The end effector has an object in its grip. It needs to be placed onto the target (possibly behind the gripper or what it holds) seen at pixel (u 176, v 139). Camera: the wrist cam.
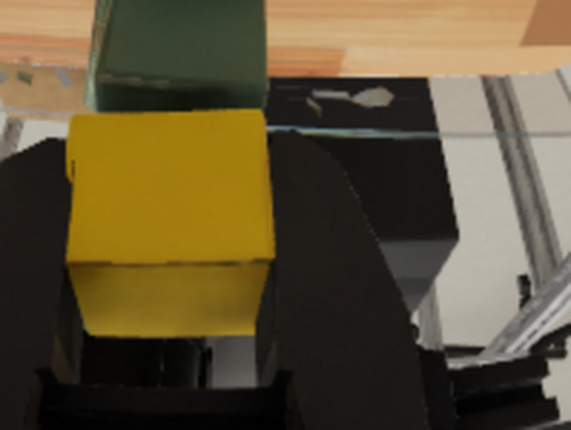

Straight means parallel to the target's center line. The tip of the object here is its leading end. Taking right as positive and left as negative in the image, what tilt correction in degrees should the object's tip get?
4°
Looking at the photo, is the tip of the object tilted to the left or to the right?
To the left.
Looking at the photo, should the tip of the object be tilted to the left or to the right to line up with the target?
To the right.
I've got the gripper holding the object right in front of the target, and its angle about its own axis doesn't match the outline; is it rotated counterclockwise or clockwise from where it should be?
It's rotated 6° counterclockwise from where it should be.
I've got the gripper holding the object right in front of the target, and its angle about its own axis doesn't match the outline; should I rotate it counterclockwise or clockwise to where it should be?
Rotate it 6° clockwise.
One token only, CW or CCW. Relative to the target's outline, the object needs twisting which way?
CW
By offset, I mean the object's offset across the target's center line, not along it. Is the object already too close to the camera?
Yes
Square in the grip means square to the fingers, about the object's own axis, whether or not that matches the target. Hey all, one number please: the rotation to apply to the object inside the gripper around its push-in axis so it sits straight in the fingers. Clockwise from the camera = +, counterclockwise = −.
4°
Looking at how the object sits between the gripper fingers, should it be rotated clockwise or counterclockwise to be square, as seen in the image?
Clockwise
